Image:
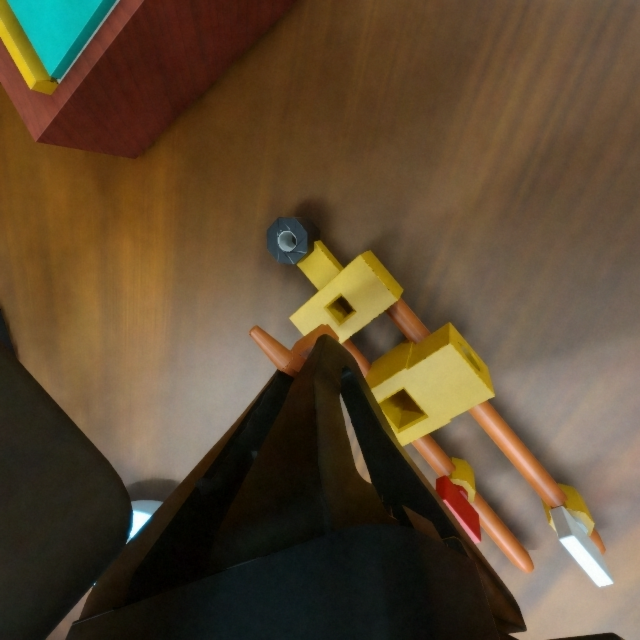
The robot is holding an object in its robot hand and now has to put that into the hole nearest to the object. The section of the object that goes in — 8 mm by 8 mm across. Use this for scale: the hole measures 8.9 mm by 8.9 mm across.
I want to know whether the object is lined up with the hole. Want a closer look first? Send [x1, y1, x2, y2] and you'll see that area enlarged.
[270, 280, 380, 390]
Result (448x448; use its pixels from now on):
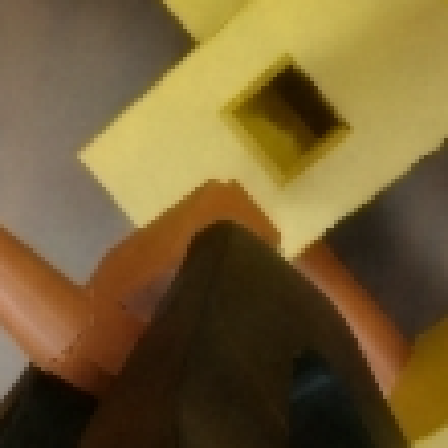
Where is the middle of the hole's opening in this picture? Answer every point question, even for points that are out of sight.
(283,121)
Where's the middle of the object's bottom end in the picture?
(234,215)
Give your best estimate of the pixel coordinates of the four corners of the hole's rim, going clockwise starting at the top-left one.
(222,114), (287,59), (346,130), (280,183)
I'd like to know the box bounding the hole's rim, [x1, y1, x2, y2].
[222, 59, 346, 183]
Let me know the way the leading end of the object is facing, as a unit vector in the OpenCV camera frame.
[0.21, -0.38, 0.90]
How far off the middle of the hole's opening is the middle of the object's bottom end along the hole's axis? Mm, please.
6 mm
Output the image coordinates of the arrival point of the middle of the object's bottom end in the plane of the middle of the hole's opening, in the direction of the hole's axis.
(253,196)
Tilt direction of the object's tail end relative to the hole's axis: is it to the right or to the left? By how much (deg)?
Hard to tell from this view: probably between 11° left and 22° right. A closer look or another angle would help.
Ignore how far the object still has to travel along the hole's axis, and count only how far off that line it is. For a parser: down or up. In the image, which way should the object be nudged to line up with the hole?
up
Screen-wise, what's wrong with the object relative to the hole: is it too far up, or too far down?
It's too far down on the screen.
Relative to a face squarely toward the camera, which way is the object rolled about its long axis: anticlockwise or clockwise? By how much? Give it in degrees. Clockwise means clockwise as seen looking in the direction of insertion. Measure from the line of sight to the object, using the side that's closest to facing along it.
28° clockwise
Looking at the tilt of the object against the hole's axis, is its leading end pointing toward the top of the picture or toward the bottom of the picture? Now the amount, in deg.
Unclear from this view: somewhere between 25° up and 7° down. I'd look again from closer, or from another side.
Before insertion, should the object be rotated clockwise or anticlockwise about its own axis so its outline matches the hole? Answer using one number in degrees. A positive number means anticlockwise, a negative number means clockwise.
4
